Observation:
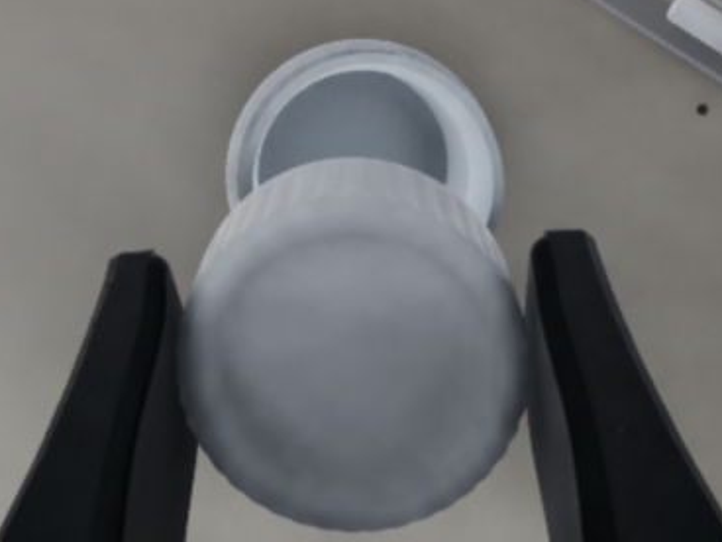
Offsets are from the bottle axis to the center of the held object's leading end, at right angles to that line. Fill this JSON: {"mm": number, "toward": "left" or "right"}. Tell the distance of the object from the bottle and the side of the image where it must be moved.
{"mm": 2.6, "toward": "right"}
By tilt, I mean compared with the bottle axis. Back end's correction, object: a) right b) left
a
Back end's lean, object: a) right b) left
b
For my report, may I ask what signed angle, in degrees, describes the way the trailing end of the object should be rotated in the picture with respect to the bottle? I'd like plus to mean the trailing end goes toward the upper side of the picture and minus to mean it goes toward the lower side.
+12°
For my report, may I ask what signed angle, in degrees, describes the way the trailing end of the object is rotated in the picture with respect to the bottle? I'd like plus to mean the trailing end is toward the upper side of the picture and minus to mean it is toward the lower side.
-12°
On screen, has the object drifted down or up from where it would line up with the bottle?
Down
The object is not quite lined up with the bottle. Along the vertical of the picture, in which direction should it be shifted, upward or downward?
Upward
